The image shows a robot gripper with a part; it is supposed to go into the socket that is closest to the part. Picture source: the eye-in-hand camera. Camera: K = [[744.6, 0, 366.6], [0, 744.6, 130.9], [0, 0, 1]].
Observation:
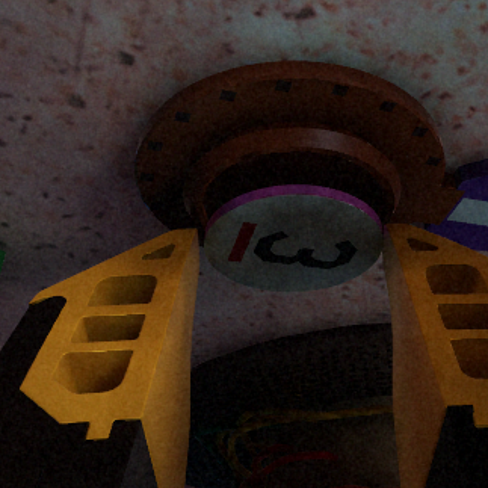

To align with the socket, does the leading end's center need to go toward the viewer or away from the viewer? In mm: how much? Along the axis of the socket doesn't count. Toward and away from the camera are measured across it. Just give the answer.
2.8 mm toward
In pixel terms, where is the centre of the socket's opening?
(293, 211)
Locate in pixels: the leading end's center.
(294, 236)
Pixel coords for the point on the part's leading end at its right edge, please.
(382, 233)
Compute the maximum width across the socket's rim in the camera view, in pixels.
187
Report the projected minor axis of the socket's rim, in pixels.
105
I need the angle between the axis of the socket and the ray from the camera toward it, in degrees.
56
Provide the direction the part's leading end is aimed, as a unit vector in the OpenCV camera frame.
[-0.07, -0.76, 0.65]
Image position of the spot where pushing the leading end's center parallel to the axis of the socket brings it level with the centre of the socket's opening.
(294, 217)
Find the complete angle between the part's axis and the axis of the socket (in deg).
1
